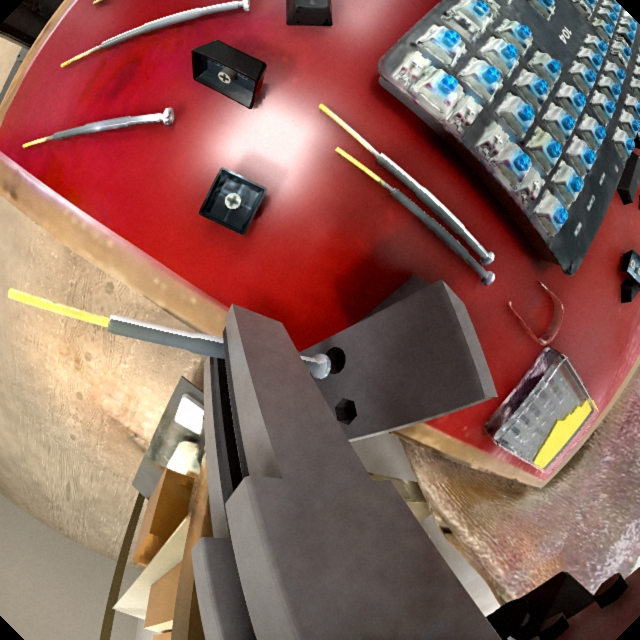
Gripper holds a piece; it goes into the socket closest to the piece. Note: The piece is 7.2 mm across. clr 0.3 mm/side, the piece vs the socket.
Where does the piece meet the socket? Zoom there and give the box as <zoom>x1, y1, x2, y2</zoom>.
<zoom>280, 320, 380, 420</zoom>
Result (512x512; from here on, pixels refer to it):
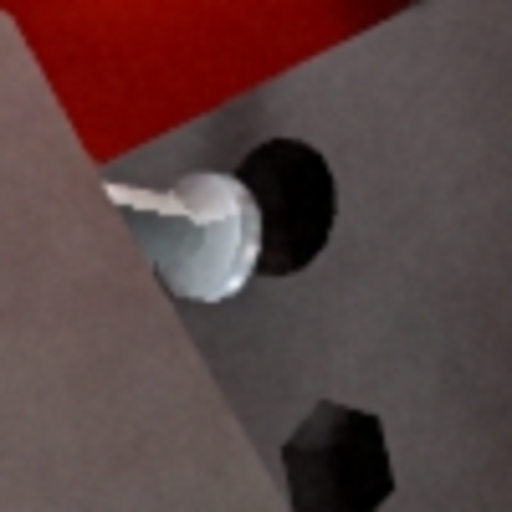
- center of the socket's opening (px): (279, 207)
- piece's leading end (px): (220, 238)
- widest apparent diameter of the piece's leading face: 125 px
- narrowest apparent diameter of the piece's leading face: 87 px
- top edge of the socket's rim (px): (290, 136)
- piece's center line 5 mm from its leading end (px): (155, 227)
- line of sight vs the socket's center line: 38 degrees
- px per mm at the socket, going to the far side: 14.2
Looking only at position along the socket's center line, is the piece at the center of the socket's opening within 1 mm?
yes
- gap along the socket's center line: 0.3 mm
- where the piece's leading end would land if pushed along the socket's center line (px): (223, 239)
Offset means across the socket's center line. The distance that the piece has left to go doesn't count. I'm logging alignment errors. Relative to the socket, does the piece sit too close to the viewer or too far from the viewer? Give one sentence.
It sits too far from the viewer.
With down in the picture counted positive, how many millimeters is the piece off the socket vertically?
2.3 mm
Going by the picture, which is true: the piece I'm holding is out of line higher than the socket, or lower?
lower
